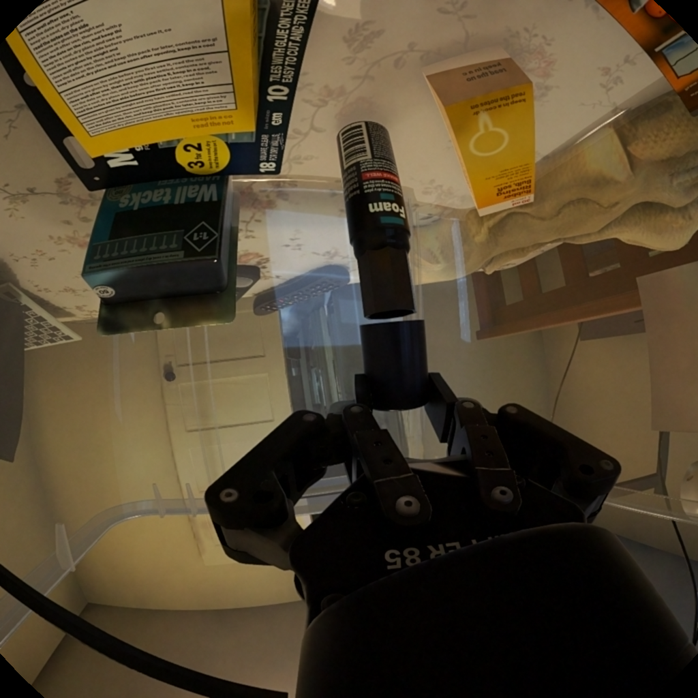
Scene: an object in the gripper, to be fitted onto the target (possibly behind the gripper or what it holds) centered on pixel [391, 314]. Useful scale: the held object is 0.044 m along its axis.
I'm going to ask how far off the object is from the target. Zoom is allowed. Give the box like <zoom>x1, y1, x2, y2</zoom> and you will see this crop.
<zoom>280, 270, 430, 420</zoom>
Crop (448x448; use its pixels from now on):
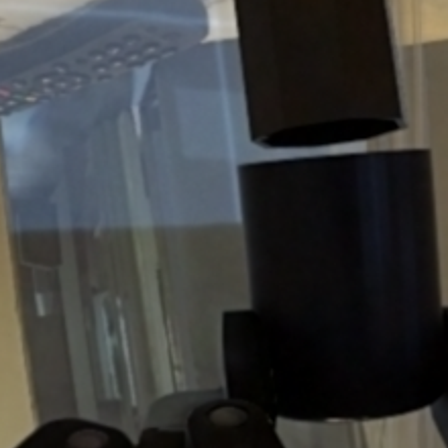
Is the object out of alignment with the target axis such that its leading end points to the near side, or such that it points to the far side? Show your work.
If it were straight, the object would be seen about 82° from end-on
It's seen about 89° from end-on
Its tail end leans 89 - 82 = 7° to the far side, so its leading end points to the near side
So: Near side
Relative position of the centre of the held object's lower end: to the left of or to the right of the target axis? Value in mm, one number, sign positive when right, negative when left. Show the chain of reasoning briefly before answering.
Leading end at [333, 157], target at [331, 134]
Gap along the axis ≈ 4.2 mm
Pushed straight on, it lands at [330, 133]
Its miss has a component of 0.2 px left
Scale that way ≈ 5.63 px/mm
Offset = 0.2 / 5.63 = 0.0 mm
So: 0.0
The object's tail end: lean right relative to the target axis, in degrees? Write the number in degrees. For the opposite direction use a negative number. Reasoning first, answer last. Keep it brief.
Leading end at [333, 157]
30 mm back along its center line: [347, 325]
If it were straight, that would be at [354, 326]
The difference has a component of 6.9 px left
At about 5.66 px/mm, that's 6.9 / 5.66 = 1.2 mm
Its tail end leans asin(1.2 / 30) = 2° that way, so its leading end points right
So: -2
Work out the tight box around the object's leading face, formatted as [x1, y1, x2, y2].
[236, 148, 431, 165]
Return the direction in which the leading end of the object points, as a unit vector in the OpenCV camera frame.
[-0.09, -1.00, -0.05]
